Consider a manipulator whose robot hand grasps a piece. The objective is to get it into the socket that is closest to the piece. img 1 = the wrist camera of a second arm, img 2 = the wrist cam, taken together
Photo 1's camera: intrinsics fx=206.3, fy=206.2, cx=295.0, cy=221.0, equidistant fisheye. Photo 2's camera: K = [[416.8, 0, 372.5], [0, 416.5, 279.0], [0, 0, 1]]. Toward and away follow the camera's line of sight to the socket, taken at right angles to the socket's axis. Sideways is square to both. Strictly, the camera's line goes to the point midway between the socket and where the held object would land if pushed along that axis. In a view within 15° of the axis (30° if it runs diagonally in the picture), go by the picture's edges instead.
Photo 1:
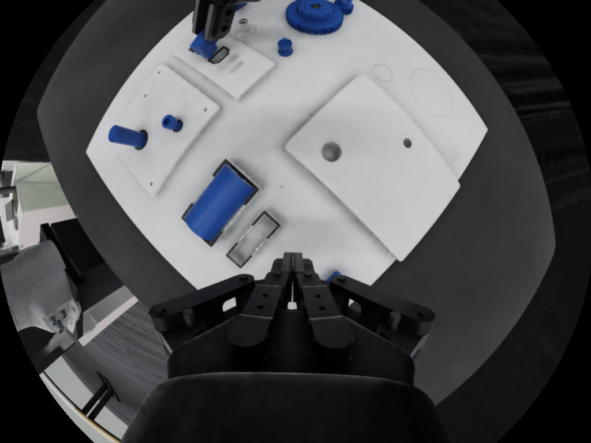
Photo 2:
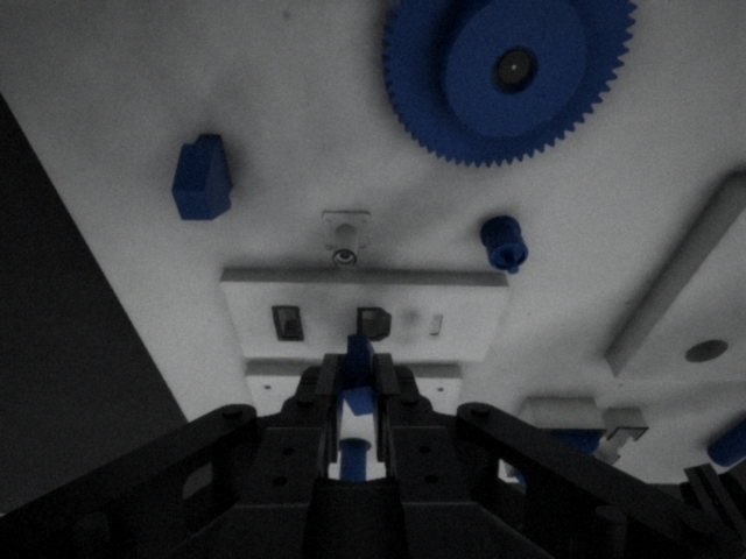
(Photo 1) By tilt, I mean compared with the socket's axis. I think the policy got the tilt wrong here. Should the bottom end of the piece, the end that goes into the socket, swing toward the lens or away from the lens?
toward
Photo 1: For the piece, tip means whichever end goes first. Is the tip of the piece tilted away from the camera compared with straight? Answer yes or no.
yes
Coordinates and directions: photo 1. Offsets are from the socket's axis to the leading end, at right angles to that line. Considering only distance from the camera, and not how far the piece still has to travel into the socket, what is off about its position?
It is too far from the camera
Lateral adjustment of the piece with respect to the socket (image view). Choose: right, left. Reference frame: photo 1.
Right
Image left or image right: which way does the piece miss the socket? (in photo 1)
Image left
